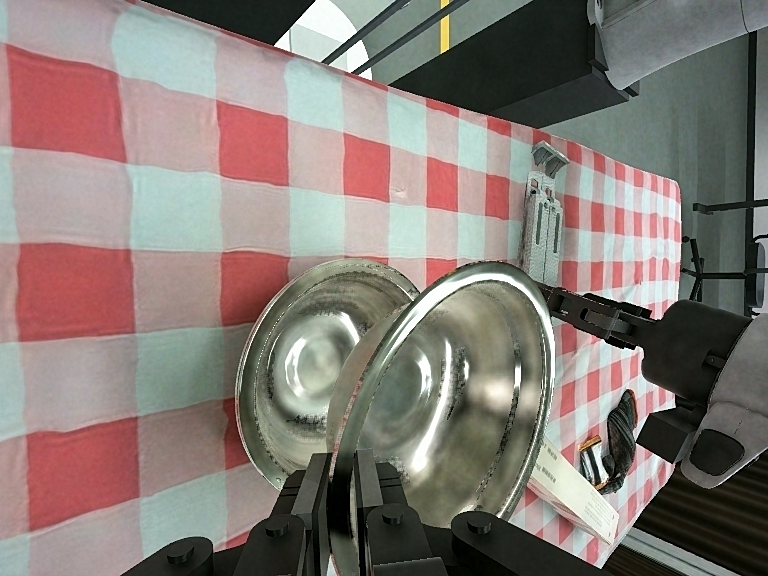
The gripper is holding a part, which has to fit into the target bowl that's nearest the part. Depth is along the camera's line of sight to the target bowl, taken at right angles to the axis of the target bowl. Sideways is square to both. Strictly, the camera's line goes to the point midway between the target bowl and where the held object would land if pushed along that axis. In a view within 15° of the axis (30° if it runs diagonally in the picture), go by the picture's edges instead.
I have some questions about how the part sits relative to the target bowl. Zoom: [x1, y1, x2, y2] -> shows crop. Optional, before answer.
[110, 170, 510, 570]
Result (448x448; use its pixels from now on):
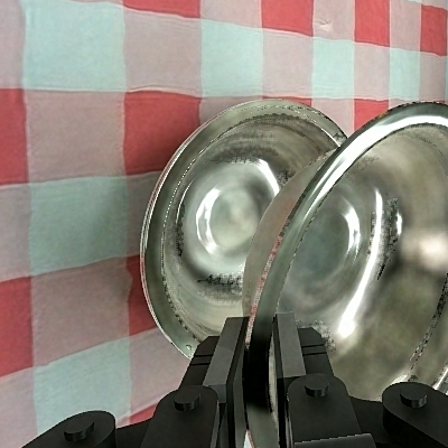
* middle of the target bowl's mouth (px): (277, 234)
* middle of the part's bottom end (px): (321, 250)
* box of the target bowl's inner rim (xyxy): [161, 115, 360, 359]
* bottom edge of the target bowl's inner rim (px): (235, 360)
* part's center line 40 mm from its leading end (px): (398, 290)
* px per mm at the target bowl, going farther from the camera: 1.6
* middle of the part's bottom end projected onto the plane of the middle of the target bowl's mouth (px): (267, 232)
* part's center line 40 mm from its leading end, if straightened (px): (397, 276)
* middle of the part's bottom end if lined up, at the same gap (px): (331, 252)
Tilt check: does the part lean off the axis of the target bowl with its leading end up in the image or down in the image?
up
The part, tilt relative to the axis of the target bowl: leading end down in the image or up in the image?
up
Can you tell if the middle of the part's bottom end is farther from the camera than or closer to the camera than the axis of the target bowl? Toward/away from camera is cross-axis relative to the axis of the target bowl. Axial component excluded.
closer
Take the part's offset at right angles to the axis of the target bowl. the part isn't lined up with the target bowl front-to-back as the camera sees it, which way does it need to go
back, away from the camera
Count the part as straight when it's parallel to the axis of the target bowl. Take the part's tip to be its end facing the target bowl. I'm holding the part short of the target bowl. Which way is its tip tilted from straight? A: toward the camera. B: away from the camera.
A
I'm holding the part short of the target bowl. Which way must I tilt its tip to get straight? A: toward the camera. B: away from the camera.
B
